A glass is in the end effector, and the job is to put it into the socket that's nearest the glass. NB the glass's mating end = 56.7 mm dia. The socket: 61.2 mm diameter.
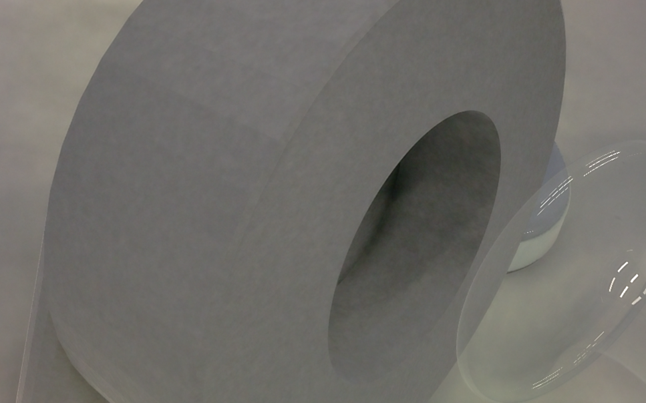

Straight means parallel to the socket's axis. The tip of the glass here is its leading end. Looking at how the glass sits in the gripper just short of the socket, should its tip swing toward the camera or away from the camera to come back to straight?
Its tip should swing 14° toward the camera.
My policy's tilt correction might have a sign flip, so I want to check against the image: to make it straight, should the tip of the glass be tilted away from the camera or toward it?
The tip should be tilted toward the camera.
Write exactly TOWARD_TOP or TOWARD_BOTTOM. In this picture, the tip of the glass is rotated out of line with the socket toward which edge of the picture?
TOWARD_TOP
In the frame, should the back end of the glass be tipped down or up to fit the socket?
up
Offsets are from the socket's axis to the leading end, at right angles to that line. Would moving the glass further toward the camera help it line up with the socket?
Yes
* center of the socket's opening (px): [423, 252]
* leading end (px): [566, 272]
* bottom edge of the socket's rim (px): [357, 384]
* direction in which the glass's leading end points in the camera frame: [-0.53, -0.46, 0.72]
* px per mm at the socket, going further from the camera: 1.9
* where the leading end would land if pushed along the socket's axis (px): [446, 216]
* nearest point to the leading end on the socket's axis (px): [542, 312]
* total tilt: 17°
